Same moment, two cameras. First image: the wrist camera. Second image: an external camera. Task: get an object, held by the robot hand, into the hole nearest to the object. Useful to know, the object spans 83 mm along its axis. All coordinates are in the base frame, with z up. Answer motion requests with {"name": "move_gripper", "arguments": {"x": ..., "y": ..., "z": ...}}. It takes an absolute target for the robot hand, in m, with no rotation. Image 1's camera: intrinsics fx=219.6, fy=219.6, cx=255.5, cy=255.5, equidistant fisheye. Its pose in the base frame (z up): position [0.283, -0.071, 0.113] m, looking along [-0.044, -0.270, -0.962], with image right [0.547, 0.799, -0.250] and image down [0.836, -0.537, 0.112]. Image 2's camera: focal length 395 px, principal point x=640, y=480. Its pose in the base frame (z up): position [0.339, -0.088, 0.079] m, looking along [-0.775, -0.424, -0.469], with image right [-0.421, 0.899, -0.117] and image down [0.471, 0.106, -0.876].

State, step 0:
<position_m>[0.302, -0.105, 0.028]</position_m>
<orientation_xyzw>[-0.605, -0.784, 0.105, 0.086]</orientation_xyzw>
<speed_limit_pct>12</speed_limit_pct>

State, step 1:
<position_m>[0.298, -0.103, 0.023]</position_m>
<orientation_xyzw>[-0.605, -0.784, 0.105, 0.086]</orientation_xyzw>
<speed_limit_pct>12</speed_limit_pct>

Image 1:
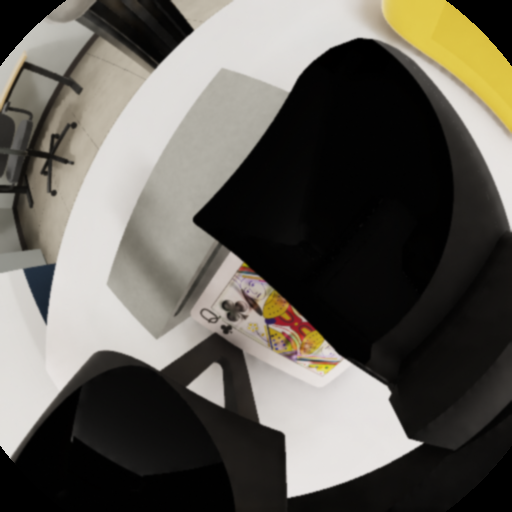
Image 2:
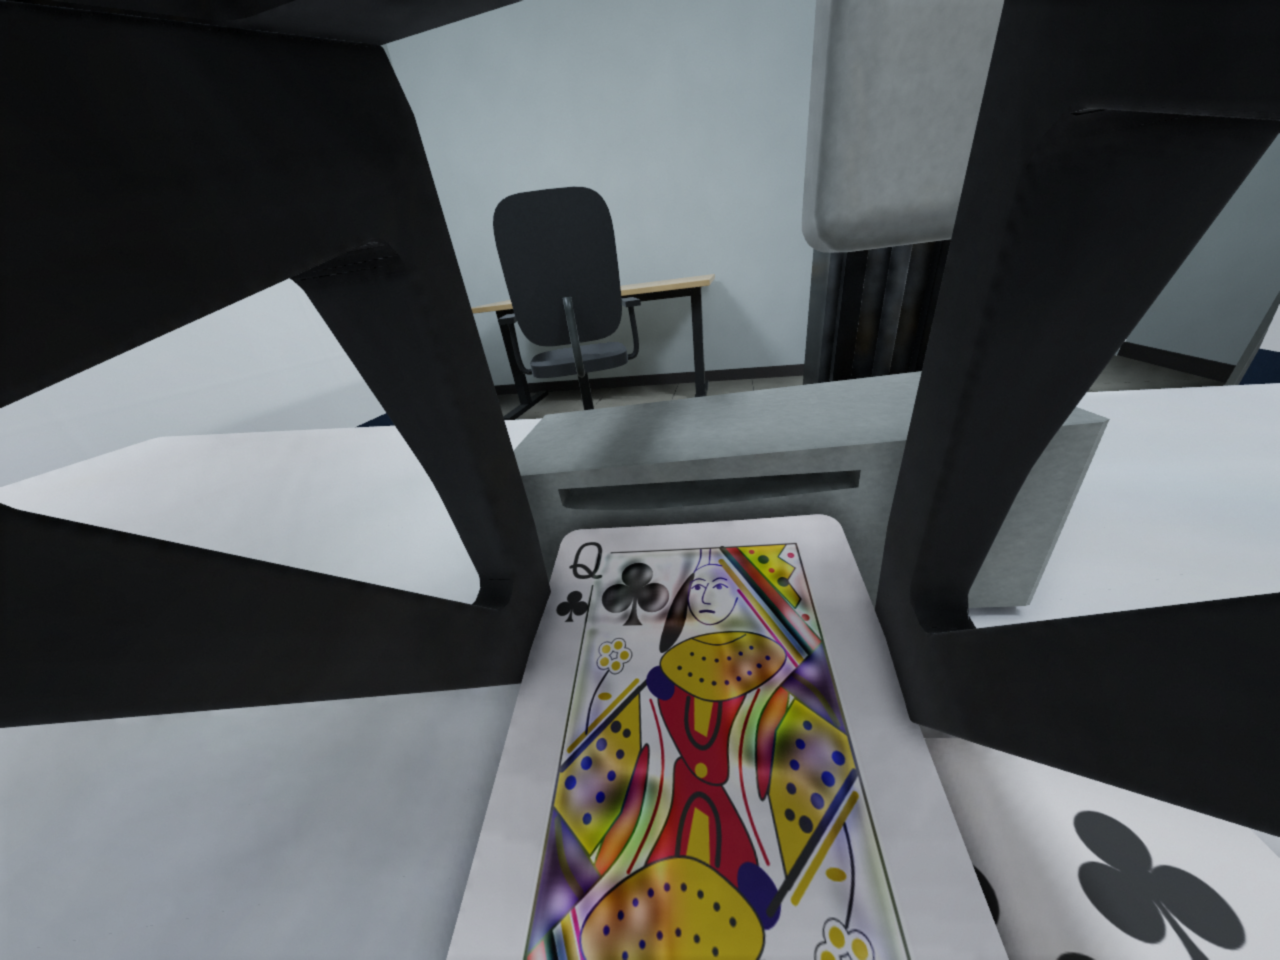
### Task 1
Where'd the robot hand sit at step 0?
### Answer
[0.302, -0.105, 0.028]
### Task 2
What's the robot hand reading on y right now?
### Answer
-0.103
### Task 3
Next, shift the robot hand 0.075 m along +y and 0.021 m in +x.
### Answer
{"name": "move_gripper", "arguments": {"x": 0.319, "y": -0.028, "z": 0.023}}
